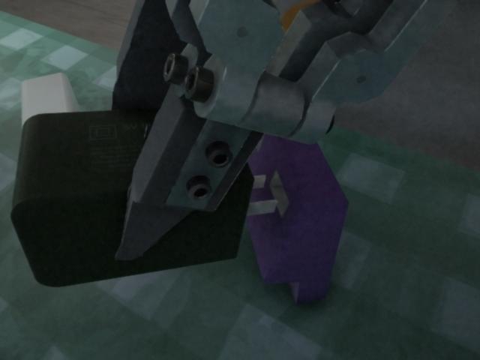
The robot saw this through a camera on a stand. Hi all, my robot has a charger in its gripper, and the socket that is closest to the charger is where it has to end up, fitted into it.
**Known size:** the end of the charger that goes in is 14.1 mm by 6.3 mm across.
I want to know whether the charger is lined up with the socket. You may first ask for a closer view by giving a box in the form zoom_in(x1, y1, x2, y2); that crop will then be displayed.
zoom_in(220, 150, 330, 260)
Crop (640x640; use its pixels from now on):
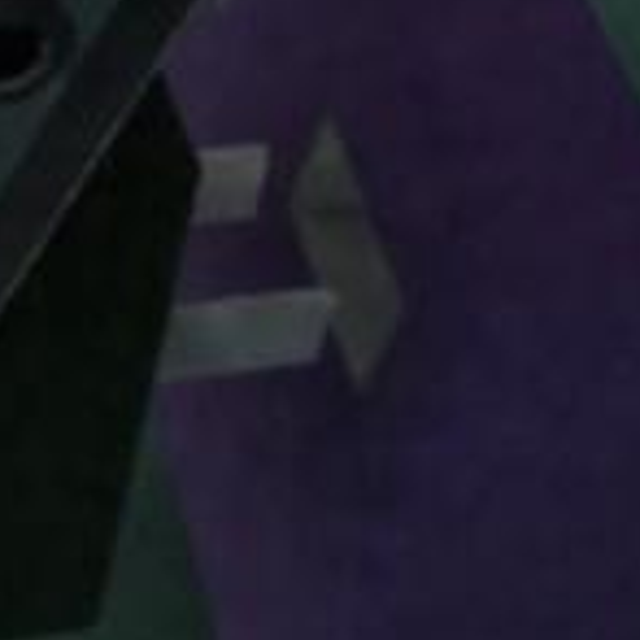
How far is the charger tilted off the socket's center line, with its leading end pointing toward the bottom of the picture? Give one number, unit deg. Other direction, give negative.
-8
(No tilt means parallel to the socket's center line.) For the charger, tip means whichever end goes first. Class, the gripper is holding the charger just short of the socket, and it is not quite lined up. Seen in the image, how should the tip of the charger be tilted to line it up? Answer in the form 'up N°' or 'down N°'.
down 8°
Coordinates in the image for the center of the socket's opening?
(342, 251)
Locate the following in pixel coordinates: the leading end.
(292, 250)
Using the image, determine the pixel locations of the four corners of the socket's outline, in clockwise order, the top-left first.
(329, 122), (397, 298), (356, 384), (293, 208)
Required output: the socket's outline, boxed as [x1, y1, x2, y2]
[293, 122, 397, 384]
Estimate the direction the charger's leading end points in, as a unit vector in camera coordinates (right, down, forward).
[0.95, -0.10, 0.29]
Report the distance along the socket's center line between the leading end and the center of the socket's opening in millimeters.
4 mm
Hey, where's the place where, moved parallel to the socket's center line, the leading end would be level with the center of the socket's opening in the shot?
(353, 252)
